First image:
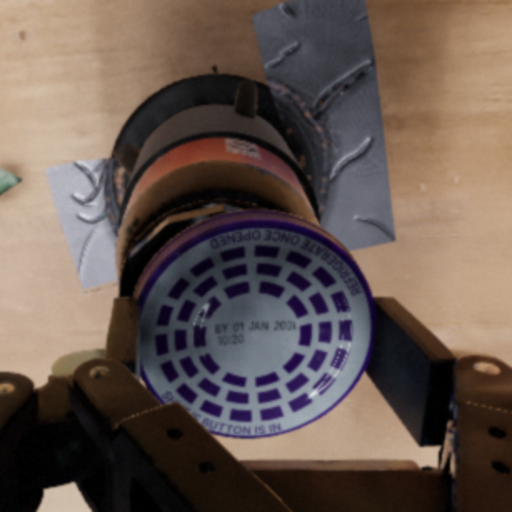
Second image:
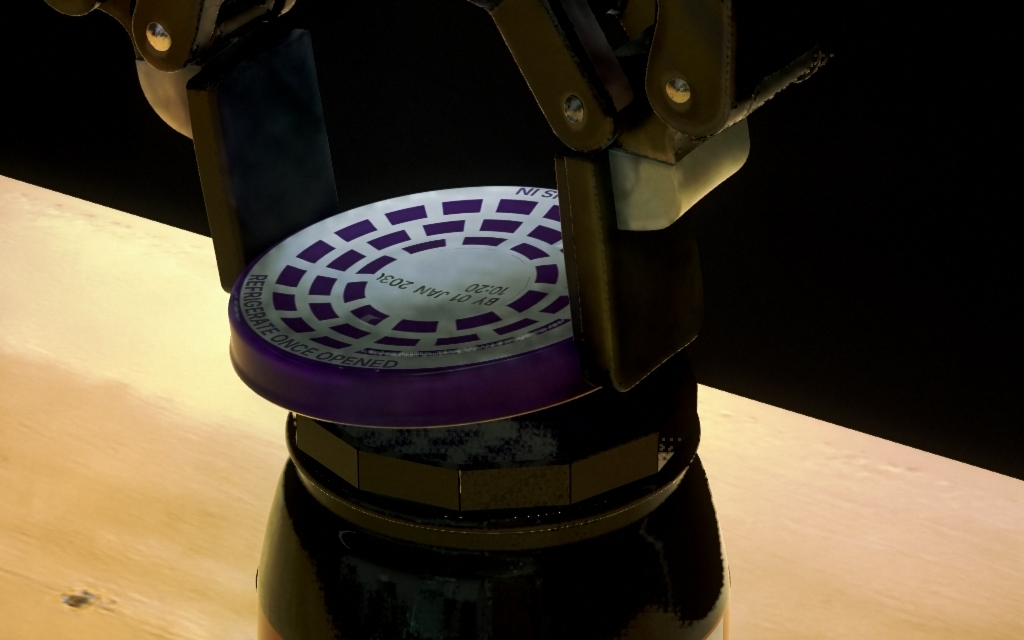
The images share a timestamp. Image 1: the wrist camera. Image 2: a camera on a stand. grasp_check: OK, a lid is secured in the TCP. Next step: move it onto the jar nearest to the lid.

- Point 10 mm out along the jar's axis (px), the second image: (491, 311)
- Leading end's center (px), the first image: (248, 323)
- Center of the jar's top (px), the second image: (492, 372)

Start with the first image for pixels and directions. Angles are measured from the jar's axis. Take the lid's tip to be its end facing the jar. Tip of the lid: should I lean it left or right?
Right.

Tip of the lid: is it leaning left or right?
Left.
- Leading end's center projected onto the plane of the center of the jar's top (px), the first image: (247, 315)

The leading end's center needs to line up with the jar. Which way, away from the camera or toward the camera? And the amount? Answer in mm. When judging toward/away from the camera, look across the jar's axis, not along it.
Toward, 2.3 mm

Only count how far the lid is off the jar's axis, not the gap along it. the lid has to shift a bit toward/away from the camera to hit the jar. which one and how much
toward, 2.3 mm

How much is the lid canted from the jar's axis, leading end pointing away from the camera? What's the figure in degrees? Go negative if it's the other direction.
1.7

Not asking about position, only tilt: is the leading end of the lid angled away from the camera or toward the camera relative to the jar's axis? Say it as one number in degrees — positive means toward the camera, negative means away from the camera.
-1.7
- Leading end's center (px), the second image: (455, 325)
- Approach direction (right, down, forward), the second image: [0.01, 0.89, 0.45]
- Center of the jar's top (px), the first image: (219, 310)
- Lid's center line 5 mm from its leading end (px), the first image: (251, 332)
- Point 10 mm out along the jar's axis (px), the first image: (220, 327)
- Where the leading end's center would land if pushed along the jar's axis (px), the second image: (456, 353)

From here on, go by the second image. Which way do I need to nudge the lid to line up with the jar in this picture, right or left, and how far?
Right, 5.3 mm

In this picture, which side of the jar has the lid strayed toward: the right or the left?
It has strayed toward the left.
